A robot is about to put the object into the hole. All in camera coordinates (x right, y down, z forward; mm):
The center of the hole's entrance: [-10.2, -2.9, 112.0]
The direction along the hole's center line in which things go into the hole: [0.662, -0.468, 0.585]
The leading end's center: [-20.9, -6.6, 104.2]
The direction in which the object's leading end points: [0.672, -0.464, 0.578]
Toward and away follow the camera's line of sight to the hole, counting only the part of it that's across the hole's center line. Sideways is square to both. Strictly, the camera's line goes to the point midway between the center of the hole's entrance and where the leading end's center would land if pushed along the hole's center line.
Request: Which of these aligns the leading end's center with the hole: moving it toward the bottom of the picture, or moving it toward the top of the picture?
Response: down
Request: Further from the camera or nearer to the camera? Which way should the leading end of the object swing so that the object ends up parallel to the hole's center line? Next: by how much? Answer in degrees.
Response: further, 1 degree
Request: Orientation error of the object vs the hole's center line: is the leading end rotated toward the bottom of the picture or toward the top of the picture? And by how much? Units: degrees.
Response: 0 degrees
